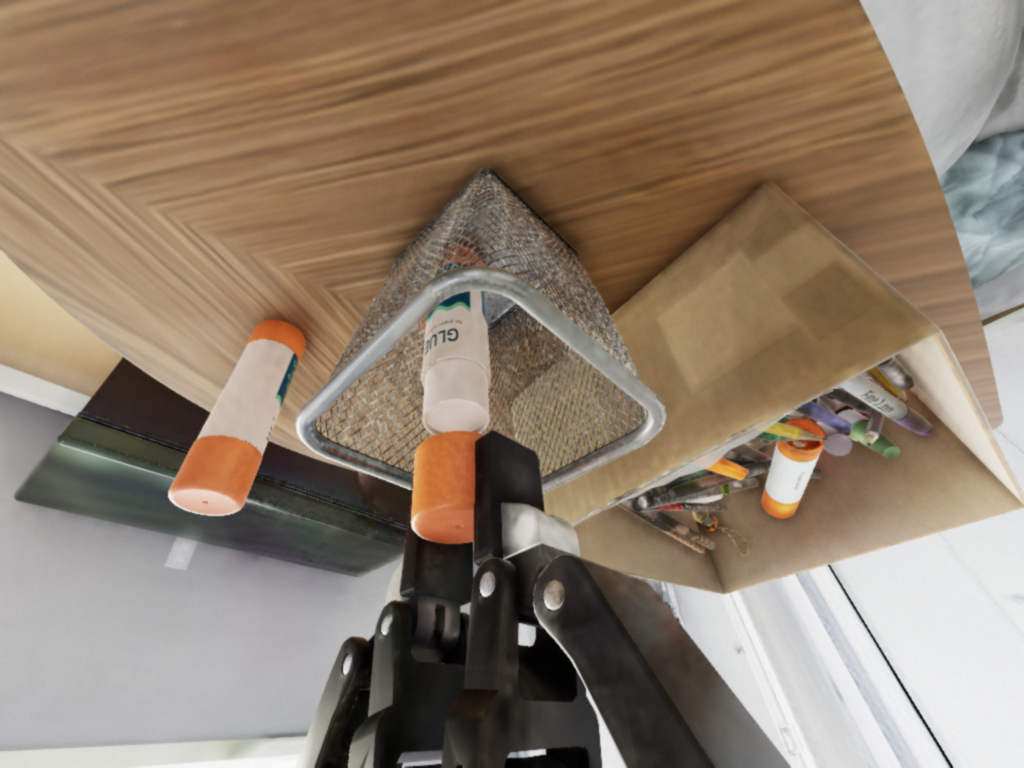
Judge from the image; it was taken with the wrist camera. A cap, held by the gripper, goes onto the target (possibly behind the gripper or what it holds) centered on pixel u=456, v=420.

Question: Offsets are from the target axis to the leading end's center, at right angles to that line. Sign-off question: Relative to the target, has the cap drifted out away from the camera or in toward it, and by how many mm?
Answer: In toward the camera, 2.2 mm

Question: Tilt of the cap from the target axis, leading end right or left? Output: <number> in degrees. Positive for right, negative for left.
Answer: -1

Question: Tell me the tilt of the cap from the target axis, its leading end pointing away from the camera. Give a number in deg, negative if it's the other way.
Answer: -1
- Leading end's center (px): [458, 454]
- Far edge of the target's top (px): [456, 440]
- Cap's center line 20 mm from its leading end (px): [458, 512]
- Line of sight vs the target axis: 53°
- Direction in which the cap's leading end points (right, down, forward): [-0.09, -0.74, 0.66]
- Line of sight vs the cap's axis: 58°
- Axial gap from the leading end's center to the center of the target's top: 15.7 mm
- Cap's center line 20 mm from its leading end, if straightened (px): [457, 512]
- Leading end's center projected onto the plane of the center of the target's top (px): [458, 417]
